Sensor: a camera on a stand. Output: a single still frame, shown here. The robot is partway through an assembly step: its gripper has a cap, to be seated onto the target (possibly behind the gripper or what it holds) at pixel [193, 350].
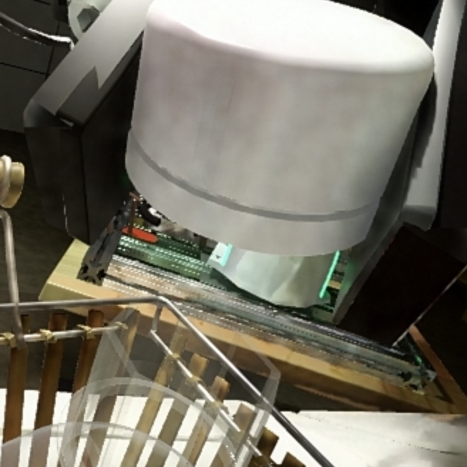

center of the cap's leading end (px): (246, 176)
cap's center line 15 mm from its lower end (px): (276, 59)
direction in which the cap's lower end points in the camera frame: [-0.10, 0.84, 0.54]
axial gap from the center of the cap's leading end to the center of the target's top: 27.2 mm
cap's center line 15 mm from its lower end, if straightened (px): (290, 56)
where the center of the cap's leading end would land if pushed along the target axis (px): (180, 356)

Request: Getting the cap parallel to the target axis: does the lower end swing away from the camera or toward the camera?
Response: toward

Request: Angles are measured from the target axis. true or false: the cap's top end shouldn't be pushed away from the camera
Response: false

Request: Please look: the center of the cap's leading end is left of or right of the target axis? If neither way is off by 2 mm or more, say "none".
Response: none

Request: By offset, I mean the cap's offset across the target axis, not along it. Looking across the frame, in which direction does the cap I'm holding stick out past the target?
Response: To the left.

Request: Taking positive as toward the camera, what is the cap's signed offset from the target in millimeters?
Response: +2.8 mm
